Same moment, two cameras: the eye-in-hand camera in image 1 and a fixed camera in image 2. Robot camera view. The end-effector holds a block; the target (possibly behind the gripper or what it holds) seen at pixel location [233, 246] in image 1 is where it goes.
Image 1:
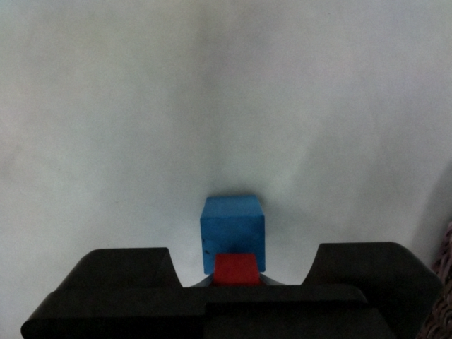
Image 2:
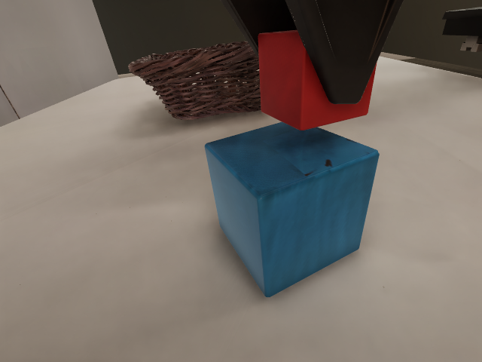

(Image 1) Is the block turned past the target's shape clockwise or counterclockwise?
clockwise

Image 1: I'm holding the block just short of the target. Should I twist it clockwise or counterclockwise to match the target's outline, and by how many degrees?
Counterclockwise, 2 degrees.

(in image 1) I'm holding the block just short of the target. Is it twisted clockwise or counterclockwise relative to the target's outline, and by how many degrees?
Clockwise, 2 degrees.

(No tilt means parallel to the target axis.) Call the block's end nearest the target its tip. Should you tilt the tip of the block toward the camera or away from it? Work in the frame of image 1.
away

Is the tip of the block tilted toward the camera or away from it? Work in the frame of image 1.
toward

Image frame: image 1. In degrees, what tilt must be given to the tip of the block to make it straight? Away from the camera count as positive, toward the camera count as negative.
+2°

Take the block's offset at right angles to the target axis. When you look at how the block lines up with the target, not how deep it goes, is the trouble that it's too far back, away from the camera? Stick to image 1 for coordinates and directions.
Yes

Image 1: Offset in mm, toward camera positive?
-14 mm
